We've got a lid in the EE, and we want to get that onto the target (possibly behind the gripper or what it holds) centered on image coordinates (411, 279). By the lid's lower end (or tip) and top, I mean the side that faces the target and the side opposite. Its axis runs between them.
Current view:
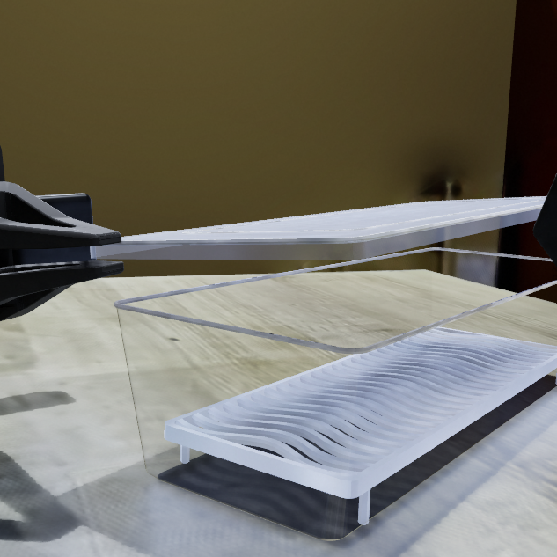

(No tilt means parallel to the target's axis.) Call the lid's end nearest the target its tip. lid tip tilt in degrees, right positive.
6
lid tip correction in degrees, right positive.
-6
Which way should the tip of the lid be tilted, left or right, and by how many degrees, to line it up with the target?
Left, 6 degrees
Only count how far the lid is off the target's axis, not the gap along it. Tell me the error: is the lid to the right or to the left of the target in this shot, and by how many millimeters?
To the left, 4.3 millimeters
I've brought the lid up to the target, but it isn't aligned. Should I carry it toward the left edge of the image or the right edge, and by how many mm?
The right edge, 4.3 mm
